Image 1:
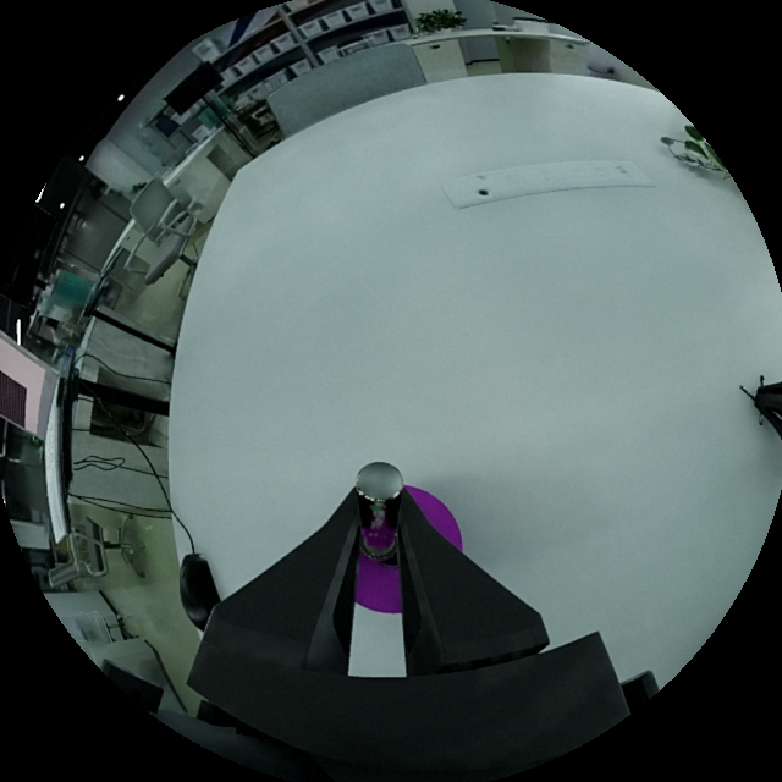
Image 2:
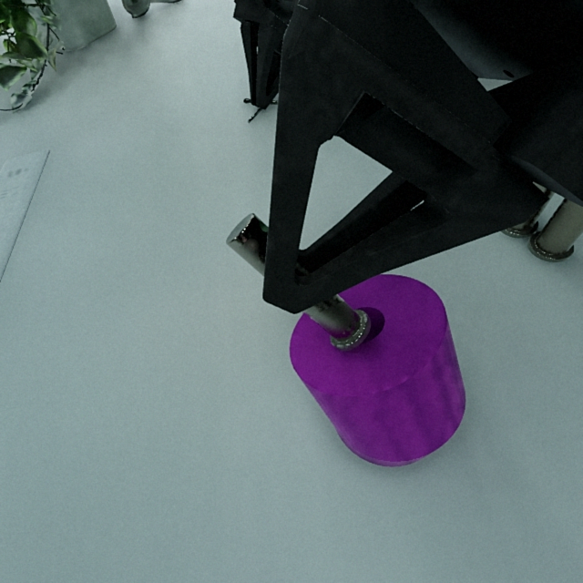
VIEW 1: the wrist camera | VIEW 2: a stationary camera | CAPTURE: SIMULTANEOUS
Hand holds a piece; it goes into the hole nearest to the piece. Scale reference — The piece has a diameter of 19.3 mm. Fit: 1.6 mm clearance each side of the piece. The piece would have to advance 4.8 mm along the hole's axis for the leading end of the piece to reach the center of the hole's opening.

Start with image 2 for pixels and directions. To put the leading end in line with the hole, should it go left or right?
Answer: right
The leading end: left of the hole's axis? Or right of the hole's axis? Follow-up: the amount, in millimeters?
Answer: left, 4.3 mm
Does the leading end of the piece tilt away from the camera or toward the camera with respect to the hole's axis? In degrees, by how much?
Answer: toward, 4°
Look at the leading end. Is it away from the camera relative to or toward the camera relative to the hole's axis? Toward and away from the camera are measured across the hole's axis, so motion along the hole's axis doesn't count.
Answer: toward
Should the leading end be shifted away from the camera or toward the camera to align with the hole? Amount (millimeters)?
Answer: away, 7.2 mm
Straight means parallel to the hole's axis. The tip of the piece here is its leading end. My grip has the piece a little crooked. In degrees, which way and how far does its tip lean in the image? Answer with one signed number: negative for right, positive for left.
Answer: -17°
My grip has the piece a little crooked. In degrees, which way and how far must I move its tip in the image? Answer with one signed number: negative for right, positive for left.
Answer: 17°
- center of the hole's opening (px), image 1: (394, 549)
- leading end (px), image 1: (379, 543)
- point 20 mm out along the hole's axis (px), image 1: (396, 550)
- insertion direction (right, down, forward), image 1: [-0.02, 0.52, 0.85]
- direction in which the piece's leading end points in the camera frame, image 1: [-0.04, 0.75, 0.66]
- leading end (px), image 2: (352, 331)
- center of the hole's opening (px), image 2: (359, 324)
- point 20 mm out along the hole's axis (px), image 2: (344, 292)
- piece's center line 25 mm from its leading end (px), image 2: (314, 296)
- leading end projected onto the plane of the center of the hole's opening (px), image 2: (355, 339)
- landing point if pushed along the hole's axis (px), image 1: (379, 543)
